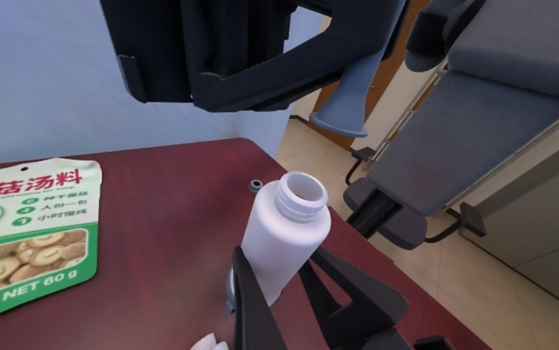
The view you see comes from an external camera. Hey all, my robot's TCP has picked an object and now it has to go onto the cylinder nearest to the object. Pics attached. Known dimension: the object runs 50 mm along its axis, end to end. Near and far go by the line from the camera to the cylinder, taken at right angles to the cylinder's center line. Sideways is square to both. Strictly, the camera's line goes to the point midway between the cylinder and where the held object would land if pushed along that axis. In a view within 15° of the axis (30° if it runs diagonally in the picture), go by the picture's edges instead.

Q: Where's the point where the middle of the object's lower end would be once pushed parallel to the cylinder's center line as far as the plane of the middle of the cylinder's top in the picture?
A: (305, 185)
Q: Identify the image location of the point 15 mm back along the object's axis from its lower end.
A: (355, 80)
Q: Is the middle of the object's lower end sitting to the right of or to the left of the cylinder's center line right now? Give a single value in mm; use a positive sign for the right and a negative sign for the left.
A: 0.1
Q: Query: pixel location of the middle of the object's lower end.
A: (337, 124)
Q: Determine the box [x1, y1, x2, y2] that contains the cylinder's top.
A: [280, 170, 328, 206]
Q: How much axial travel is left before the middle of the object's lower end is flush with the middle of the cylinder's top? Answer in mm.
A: 32.1 mm
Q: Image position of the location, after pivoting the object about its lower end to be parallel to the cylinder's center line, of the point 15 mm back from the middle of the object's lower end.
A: (359, 81)
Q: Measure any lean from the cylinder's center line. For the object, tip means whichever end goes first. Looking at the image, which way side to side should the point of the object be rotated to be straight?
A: Left
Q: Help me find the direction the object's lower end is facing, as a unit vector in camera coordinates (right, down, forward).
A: [-0.21, 0.80, 0.56]
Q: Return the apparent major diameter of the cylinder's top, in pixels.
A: 52
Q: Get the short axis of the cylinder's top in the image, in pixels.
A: 30
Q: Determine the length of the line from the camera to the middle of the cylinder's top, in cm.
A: 8.2 cm
